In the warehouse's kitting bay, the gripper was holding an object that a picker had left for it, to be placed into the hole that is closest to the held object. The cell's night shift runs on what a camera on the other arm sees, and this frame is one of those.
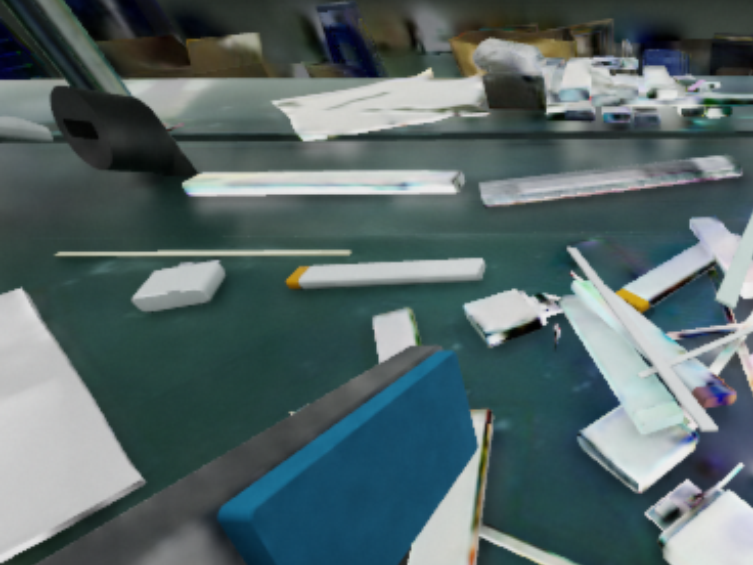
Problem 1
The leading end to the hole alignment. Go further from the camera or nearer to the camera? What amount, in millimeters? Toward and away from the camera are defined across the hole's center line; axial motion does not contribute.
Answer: Hard to tell from this view: probably between 12 mm further and 25 mm further. I'd look again from closer, or from another side.
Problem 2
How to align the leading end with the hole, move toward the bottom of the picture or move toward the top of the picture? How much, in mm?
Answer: 4 mm up
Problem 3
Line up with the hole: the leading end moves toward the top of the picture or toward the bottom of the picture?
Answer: Up
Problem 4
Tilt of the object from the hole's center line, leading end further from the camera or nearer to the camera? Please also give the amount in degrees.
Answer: 1 deg further
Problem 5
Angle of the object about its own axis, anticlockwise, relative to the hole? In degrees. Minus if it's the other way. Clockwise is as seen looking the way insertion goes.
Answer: -8
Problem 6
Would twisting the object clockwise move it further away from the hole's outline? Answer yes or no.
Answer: Yes
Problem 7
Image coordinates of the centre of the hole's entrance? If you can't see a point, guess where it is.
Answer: (81, 129)
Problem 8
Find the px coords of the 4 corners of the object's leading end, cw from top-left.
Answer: (14, 116), (48, 128), (55, 143), (20, 132)
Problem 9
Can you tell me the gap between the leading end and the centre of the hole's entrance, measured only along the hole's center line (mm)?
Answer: 40
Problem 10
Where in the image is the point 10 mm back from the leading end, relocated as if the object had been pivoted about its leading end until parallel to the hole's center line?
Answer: (17, 128)
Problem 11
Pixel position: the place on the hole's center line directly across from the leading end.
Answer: (18, 123)
